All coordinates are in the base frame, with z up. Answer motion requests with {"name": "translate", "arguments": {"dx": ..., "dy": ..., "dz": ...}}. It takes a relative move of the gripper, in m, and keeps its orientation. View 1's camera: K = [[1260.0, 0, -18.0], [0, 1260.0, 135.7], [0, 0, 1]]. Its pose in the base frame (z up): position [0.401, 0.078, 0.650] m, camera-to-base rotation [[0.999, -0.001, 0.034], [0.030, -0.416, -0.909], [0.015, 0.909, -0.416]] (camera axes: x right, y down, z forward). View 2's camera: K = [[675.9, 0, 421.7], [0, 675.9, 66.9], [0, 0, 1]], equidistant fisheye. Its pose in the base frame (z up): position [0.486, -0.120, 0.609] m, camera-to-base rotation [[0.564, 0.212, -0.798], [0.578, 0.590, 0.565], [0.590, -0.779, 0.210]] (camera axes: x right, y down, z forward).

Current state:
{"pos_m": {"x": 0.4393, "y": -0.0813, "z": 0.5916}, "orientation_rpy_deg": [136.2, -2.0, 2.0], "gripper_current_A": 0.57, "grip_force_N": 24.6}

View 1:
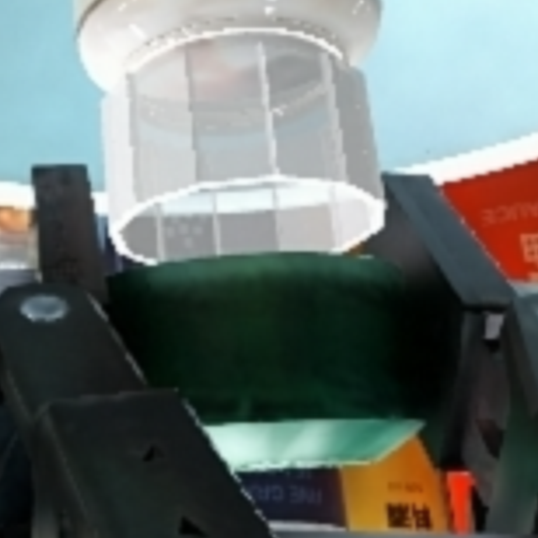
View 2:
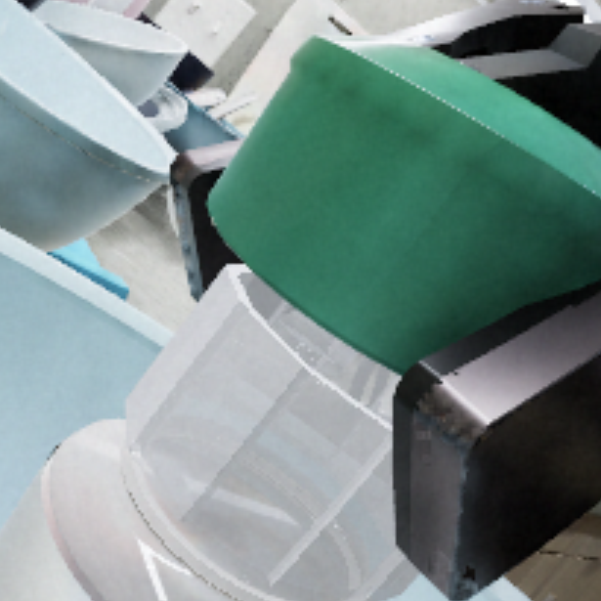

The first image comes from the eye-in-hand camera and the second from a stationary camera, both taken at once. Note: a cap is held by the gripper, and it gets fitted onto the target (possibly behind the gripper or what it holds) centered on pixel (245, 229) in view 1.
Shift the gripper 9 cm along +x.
{"name": "translate", "arguments": {"dx": 0.0900, "dy": 0.0000, "dz": 0.0000}}
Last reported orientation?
[136.2, -2.0, 2.0]
